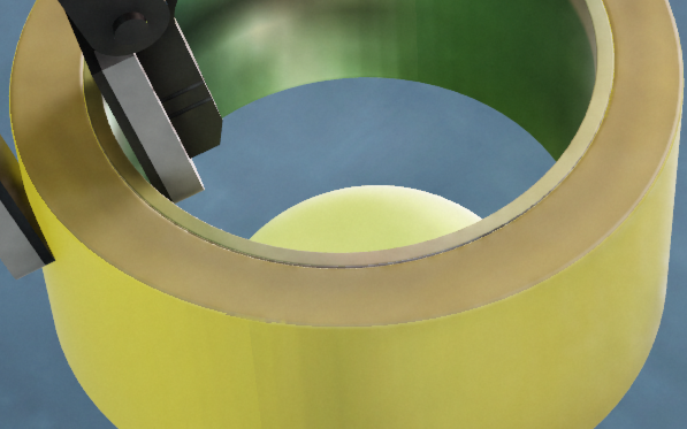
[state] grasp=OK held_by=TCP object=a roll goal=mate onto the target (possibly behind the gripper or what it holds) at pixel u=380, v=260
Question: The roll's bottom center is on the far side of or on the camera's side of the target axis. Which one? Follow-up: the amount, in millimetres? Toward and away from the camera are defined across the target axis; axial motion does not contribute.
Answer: 5 mm to the camera's side
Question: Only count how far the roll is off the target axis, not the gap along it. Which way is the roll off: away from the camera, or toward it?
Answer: toward
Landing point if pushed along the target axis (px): [359, 282]
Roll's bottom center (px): [359, 247]
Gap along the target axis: 10 mm
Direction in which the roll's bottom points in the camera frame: [0.05, 0.63, 0.77]
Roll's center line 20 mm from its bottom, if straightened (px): [360, 173]
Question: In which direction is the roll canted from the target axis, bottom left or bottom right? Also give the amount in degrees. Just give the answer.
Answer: 3° right
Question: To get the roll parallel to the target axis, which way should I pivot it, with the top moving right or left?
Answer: Right
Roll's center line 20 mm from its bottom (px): [354, 172]
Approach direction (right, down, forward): [0.00, 0.63, 0.78]
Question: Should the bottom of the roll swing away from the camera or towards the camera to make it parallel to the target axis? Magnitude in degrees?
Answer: 0°
